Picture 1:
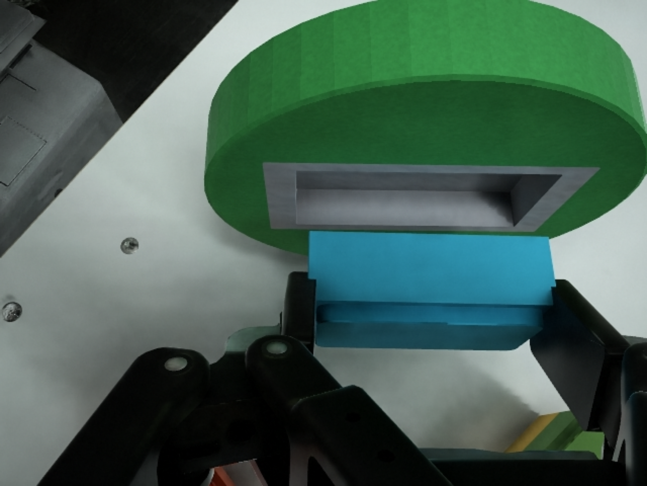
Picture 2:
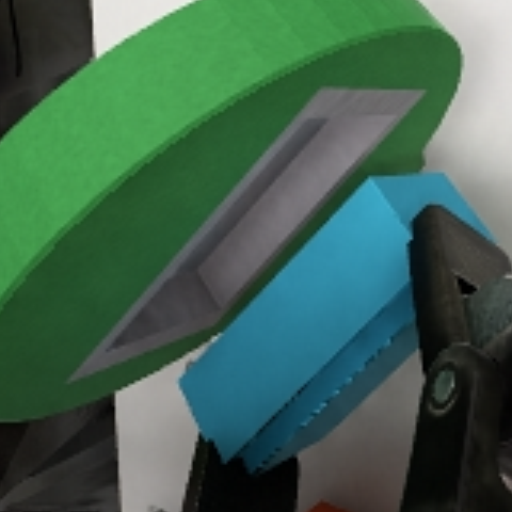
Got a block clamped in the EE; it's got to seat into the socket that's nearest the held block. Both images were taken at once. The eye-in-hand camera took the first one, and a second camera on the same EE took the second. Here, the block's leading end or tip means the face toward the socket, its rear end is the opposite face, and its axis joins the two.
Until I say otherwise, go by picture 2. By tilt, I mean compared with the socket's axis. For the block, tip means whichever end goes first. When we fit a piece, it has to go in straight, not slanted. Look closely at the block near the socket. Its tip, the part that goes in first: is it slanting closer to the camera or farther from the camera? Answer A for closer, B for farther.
B
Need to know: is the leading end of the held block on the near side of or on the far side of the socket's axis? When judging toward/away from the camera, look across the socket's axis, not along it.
Far side
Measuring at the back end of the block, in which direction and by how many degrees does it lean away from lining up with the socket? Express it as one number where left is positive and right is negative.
+3°
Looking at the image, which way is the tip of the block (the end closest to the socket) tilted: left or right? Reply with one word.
right
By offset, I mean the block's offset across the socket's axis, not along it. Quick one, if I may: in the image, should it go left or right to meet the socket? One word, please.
left
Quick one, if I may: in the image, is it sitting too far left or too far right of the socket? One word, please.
right
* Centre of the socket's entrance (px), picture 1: (416, 201)
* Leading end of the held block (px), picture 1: (418, 256)
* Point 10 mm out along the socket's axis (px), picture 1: (418, 234)
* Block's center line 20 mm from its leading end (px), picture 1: (422, 323)
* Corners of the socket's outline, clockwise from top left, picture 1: (294, 170), (563, 174), (514, 226), (295, 224)
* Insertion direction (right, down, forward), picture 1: [0.00, -0.94, 0.34]
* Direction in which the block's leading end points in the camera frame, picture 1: [0.01, -0.91, 0.41]
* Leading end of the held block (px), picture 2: (315, 272)
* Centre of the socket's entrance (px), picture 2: (258, 227)
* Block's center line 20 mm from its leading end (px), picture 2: (366, 356)
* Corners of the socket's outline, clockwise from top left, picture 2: (307, 118), (397, 114), (221, 309), (103, 353)
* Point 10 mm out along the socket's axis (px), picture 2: (283, 265)
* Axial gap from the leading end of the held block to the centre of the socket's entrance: 14.3 mm
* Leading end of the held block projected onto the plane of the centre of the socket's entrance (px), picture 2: (278, 220)
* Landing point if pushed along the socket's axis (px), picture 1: (416, 210)
